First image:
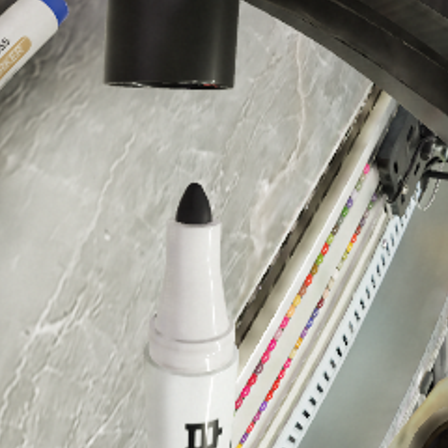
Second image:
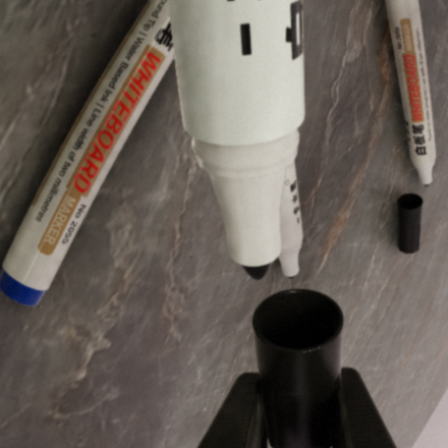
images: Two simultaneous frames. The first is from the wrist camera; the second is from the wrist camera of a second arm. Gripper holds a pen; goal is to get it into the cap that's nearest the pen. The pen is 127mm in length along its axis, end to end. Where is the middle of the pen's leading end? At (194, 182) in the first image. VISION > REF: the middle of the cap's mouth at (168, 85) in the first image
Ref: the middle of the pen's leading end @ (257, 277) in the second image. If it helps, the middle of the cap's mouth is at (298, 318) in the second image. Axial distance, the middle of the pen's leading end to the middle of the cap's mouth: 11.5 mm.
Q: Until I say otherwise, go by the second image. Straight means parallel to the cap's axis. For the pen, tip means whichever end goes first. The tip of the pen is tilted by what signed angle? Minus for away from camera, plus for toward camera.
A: -2°
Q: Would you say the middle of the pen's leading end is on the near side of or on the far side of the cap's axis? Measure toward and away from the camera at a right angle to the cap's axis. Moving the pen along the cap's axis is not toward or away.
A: near side
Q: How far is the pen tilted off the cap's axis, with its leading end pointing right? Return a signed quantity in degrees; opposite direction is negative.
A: 0
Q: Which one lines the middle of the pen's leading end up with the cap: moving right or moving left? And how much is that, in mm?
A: 5 mm right
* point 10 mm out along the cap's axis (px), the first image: (164, 175)
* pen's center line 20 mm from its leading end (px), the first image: (191, 326)
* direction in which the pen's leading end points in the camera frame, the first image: [0.03, -0.90, -0.44]
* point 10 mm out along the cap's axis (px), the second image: (296, 268)
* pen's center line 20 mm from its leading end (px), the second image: (246, 147)
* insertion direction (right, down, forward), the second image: [0.03, 0.90, 0.44]
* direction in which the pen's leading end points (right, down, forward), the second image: [0.03, 0.89, 0.46]
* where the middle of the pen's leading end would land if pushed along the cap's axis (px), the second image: (263, 335)
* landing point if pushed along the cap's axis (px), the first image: (200, 89)
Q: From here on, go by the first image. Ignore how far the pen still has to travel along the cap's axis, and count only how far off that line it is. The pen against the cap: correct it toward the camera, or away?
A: toward the camera
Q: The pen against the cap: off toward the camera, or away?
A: away
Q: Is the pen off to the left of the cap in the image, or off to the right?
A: It's off to the right.
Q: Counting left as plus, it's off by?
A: -4 mm
